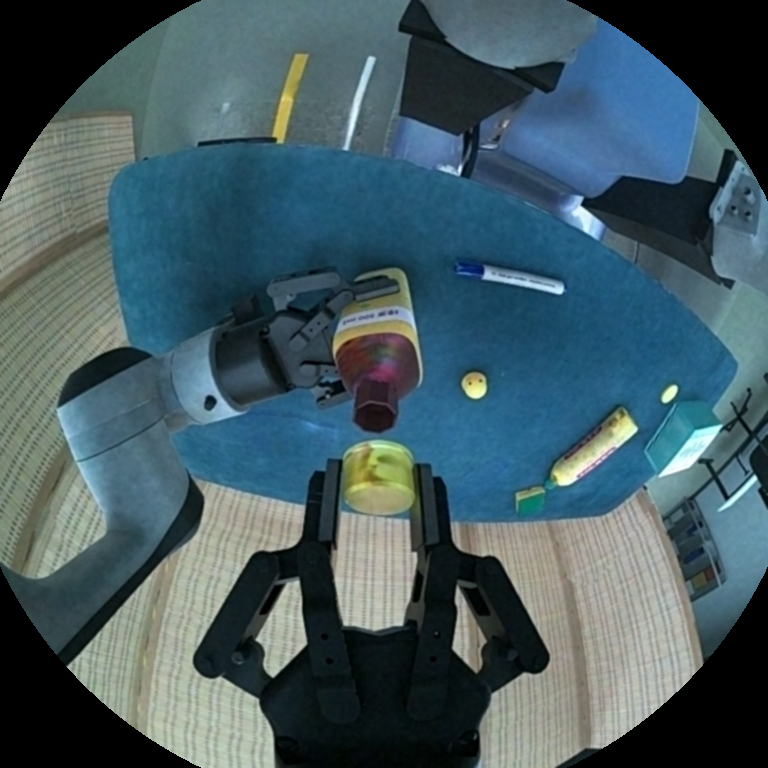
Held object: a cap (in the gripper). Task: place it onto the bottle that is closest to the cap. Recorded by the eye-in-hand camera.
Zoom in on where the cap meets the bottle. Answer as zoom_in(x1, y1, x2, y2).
zoom_in(260, 330, 440, 510)
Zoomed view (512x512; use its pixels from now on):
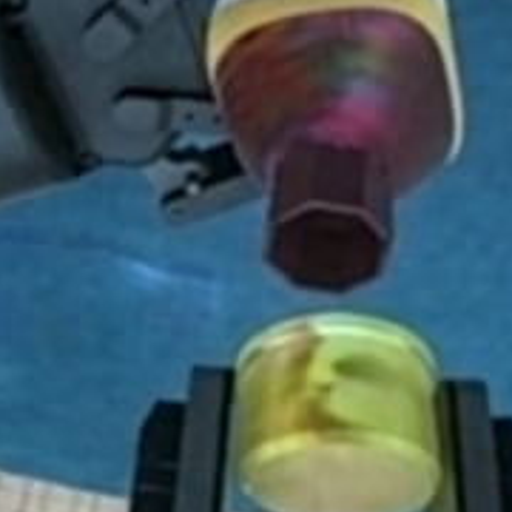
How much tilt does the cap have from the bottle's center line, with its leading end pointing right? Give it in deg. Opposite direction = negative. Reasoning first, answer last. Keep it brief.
Leading end at (335, 370)
20 mm back along its center line: (337, 474)
If it were straight, that would be at (331, 472)
The difference has a component of 5.4 px right
At about 6.47 px/mm, that's 5.4 / 6.47 = 0.8 mm
Its back end leans asin(0.8 / 20) = 2° that way, so its leading end points left
Final answer: -2
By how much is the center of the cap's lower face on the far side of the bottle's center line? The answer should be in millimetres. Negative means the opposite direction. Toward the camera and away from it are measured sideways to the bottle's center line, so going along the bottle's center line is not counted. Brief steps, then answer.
Leading end at (335, 370), bottle at (326, 251)
Gap along the axis ≈ 34.9 mm
Pushed straight on, it lands at (341, 229)
Its miss has a component of 22.7 px towards the camera
Scale that way ≈ 3.54 px/mm
Offset = 22.7 / 3.54 = 6.4 mm
Final answer: -6.4
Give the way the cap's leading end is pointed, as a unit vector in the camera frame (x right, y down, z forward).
[-0.02, -0.64, 0.76]
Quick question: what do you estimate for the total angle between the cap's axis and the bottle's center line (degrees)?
3
